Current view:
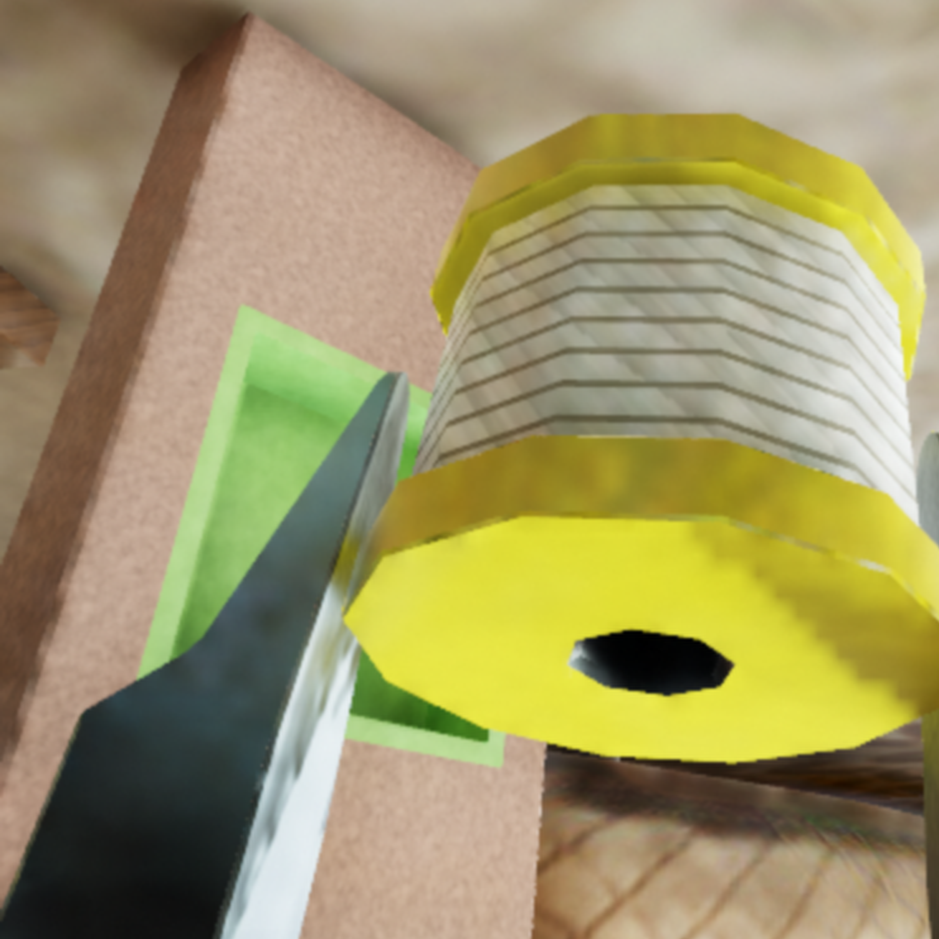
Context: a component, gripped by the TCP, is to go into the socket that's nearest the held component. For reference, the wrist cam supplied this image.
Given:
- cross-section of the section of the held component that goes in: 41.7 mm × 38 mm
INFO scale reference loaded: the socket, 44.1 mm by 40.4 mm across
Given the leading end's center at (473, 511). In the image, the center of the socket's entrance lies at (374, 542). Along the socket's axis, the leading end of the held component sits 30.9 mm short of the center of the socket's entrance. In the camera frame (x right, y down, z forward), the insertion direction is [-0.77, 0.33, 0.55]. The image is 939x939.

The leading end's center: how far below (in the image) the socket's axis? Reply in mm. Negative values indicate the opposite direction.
0.1

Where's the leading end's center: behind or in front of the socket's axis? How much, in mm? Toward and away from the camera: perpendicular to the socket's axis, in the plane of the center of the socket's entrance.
in front, 12.1 mm

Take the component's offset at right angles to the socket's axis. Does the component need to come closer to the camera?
No.

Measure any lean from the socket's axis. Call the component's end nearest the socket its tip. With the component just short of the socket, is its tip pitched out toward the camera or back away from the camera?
Out toward the camera

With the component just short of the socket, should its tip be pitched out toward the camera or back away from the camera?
Back away from the camera

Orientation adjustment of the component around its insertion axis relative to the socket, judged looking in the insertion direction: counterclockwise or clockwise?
counterclockwise

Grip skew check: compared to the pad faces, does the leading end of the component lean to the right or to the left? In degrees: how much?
left, 50 degrees
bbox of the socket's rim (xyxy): [165, 330, 517, 743]
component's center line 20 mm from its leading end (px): (638, 461)
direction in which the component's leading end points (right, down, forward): [-0.82, 0.32, 0.47]
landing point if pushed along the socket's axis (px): (293, 568)
